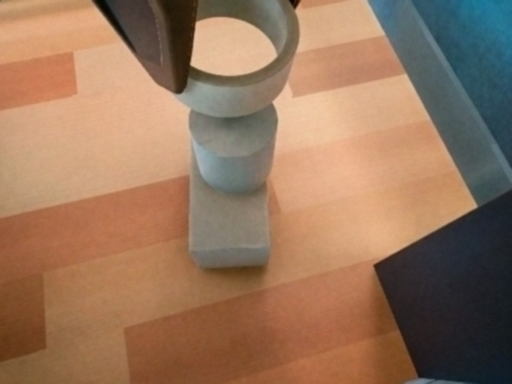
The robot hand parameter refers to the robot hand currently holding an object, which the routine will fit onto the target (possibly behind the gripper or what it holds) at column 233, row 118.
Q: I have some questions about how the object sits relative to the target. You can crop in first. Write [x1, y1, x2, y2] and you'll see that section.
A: [100, 0, 360, 260]
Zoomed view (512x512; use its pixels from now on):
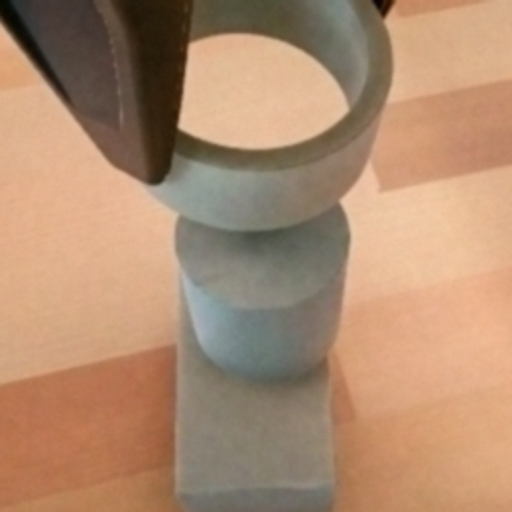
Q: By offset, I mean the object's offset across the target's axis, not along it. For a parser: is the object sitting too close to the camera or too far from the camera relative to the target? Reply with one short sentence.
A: It is too far from the camera.
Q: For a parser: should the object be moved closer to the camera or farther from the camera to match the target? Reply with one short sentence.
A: It should be moved closer to the camera.
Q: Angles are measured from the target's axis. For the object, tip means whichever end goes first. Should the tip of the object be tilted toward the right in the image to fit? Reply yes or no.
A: yes
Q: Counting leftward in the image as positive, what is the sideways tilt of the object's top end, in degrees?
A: -5°
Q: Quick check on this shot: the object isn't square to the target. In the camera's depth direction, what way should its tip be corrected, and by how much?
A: Toward the camera, 5°
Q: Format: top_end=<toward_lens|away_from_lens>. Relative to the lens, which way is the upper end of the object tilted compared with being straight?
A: top_end=toward_lens
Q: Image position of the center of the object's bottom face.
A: [245, 118]
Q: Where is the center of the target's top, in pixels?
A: [262, 233]
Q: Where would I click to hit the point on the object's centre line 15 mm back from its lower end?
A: [249, 46]
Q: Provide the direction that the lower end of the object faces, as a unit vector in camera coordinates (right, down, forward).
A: [-0.11, 0.33, 0.94]
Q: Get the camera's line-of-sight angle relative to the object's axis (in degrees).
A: 39°
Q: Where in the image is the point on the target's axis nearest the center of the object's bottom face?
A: [259, 185]
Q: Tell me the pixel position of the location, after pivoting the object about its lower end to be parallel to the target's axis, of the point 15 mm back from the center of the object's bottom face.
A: [239, 39]
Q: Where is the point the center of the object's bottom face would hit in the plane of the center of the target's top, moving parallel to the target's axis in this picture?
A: [249, 169]
